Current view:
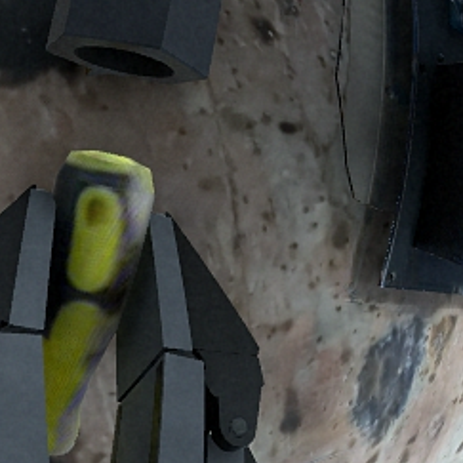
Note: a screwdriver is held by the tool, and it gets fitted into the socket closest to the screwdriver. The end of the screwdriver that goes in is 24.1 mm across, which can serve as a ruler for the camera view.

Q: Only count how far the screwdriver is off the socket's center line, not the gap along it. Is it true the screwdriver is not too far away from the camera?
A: Yes

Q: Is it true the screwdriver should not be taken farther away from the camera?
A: No

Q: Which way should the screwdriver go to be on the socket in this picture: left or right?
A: left

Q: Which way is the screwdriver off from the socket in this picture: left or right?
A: right
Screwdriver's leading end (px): (112, 154)
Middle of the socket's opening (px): (123, 62)
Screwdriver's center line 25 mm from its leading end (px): (89, 255)
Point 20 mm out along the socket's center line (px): (107, 141)
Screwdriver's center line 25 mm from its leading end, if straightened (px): (89, 256)
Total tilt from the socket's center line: 1°
